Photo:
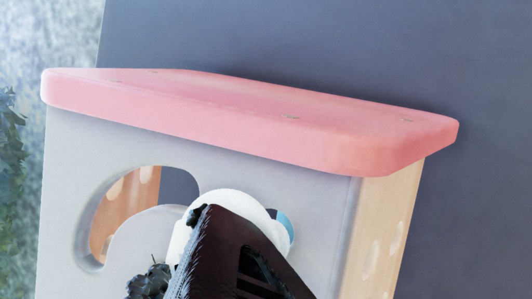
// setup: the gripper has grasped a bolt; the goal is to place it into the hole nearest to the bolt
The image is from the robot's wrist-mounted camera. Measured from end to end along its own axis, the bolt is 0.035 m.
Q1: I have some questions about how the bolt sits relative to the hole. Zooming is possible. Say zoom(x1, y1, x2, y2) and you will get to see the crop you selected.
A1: zoom(220, 170, 330, 280)
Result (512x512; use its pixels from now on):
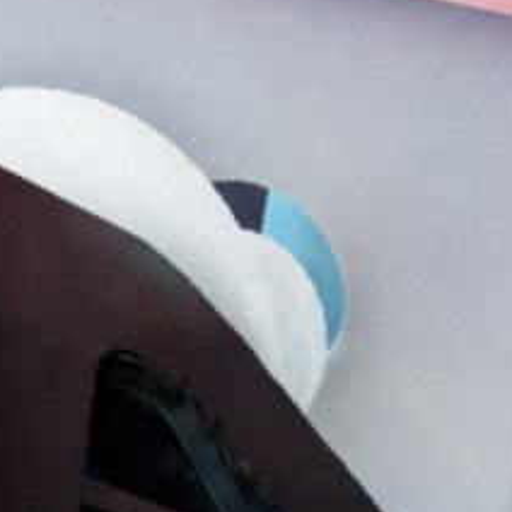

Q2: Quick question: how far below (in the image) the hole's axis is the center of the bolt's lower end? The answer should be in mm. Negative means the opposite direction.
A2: 0.8

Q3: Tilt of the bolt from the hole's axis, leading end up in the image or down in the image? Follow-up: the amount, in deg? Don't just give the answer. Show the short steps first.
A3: Leading end at [248, 333]
10 mm back along its center line: [165, 350]
If it were straight, that would be at [189, 382]
The difference has a component of 26.9 px up in the image
At about 15.35 px/mm, that's 26.9 / 15.35 = 1.8 mm
Its tail end leans asin(1.8 / 10) = 10° that way, so its leading end points down in the image
=> 10 degrees down

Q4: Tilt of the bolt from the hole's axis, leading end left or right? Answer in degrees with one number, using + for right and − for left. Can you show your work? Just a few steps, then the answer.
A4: Leading end at [248, 333]
10 mm back along its center line: [165, 350]
If it were straight, that would be at [189, 382]
The difference has a component of 27.0 px left
At about 14.78 px/mm, that's 27.0 / 14.78 = 1.8 mm
Its tail end leans asin(1.8 / 10) = 10° that way, so its leading end points right
=> 10

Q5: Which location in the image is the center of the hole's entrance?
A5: [236, 291]

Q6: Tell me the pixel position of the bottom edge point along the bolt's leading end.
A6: [238, 436]

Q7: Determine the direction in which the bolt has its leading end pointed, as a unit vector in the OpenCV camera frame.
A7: [0.54, 0.06, 0.84]

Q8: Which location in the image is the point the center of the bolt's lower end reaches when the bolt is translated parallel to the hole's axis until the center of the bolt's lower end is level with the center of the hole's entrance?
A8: [279, 308]
